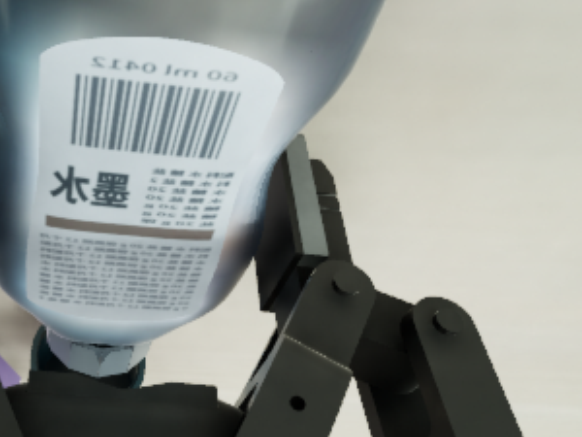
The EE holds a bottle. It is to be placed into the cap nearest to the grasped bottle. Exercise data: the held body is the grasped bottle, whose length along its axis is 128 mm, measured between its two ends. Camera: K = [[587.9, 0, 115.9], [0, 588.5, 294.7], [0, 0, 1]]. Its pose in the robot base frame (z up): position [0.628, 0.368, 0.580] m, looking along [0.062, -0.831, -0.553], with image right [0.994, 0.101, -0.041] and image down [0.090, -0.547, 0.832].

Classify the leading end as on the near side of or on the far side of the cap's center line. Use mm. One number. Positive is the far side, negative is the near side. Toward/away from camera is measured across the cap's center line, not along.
+1.4
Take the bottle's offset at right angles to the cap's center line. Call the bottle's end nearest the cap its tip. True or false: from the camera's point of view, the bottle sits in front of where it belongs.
False
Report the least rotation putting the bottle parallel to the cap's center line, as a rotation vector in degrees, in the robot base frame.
[-1, 0, 1]
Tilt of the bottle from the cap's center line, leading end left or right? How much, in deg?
left, 1 degree
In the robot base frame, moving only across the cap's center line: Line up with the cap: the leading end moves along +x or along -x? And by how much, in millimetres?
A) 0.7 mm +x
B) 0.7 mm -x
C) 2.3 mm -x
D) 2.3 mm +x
C
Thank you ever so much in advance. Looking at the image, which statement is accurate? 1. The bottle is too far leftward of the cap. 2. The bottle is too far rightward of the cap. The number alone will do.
2
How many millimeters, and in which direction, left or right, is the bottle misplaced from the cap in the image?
2.2 mm, right
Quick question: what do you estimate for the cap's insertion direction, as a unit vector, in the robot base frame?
[0.00, -1.00, 0.01]
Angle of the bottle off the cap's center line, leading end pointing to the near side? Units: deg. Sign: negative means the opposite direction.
-1
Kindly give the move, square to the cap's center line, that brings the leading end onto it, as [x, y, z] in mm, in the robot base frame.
[-2.3, 0.0, 1.3]
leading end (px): x=99, y=326
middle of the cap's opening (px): x=88, y=357
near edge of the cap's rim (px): x=81, y=404
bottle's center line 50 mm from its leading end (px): x=118, y=226
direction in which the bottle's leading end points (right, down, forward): [-0.12, 0.54, 0.83]
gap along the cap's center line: 18.3 mm
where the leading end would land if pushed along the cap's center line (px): x=95, y=354
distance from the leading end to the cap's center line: 2.6 mm
